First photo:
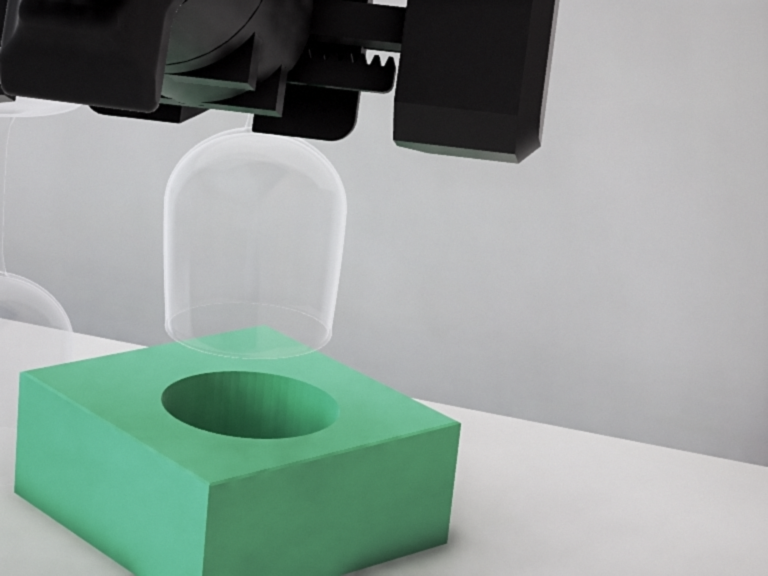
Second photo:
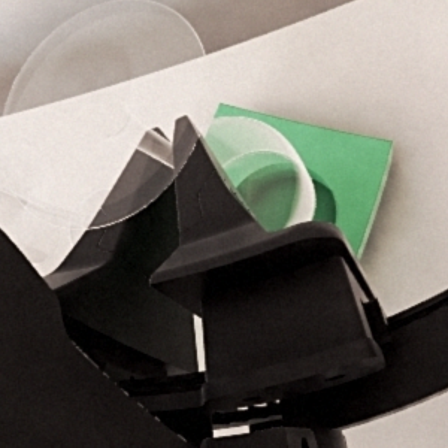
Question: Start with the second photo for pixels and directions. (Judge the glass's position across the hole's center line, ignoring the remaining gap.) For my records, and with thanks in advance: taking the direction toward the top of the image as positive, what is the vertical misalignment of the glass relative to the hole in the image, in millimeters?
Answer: +3 mm
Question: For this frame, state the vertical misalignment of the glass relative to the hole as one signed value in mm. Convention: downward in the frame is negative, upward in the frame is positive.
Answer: +3 mm
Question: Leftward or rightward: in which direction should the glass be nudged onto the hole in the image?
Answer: Rightward
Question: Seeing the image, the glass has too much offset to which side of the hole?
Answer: The left
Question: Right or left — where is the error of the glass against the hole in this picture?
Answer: Left
